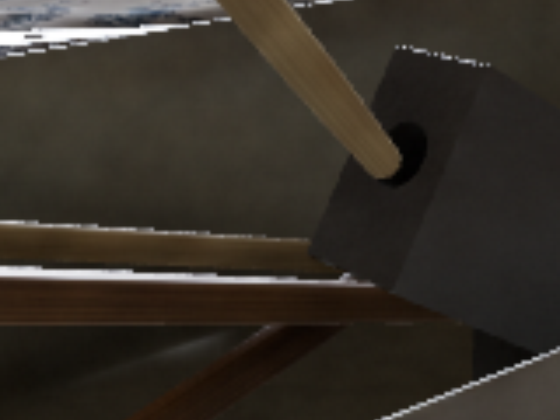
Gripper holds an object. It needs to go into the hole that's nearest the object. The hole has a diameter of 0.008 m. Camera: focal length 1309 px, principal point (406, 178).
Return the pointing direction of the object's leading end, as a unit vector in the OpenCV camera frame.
[0.46, 0.57, 0.68]
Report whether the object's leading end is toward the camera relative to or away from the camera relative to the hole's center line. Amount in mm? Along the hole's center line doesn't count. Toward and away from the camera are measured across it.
Toward, 4.7 mm
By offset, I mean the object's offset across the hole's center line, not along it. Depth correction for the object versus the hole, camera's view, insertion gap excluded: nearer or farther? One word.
farther
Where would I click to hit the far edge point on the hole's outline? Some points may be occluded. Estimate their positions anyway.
(379, 143)
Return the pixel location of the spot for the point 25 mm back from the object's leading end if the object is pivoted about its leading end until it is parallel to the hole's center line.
(211, 77)
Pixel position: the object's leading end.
(388, 167)
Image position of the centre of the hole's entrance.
(400, 154)
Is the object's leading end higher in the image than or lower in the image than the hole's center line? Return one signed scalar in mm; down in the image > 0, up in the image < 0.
1.8
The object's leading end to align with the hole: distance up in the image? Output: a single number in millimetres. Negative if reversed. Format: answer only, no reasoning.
1.8
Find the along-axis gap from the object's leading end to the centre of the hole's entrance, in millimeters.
4.9 mm
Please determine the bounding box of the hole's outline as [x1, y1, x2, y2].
[373, 121, 427, 187]
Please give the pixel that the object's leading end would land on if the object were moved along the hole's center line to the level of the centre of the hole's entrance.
(417, 182)
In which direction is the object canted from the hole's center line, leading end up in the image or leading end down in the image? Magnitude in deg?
Down, 17°
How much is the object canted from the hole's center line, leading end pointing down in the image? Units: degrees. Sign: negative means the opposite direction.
17
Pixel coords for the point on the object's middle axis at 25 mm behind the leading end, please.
(263, 14)
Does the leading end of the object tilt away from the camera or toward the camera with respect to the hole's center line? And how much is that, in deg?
Away, 3°
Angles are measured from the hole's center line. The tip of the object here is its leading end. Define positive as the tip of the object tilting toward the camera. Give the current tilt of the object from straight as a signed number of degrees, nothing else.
-3
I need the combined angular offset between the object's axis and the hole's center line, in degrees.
18°
